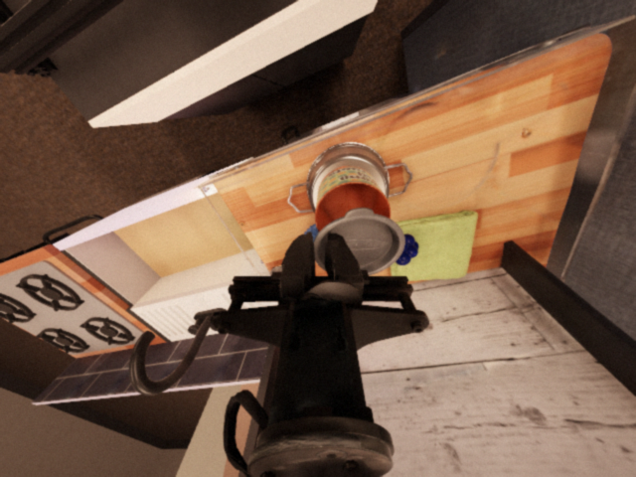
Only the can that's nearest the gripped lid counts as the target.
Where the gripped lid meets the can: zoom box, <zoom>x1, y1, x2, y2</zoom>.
<zoom>300, 130, 460, 290</zoom>
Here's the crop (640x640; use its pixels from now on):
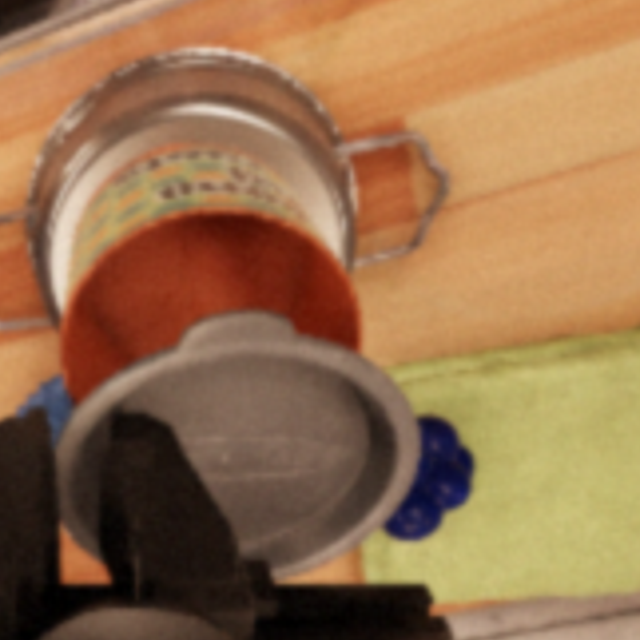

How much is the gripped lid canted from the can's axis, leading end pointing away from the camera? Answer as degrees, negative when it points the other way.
-11

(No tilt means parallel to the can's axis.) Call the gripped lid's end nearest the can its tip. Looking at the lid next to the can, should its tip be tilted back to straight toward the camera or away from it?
Its tip should be tilted back away from the camera.

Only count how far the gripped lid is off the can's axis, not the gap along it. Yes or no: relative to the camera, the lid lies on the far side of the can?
Yes

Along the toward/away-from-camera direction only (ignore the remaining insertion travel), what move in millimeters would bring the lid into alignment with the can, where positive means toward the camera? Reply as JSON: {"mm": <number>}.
{"mm": 6.9}

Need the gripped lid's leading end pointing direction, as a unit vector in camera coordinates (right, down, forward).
[-0.01, -0.69, 0.72]

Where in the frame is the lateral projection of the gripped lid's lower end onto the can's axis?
(221, 426)

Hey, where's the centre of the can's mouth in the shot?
(208, 354)

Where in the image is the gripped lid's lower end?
(225, 457)

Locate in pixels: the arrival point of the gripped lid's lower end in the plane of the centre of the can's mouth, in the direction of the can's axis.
(212, 382)

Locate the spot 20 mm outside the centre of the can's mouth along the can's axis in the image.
(216, 403)

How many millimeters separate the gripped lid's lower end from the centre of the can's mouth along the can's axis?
28.3 mm
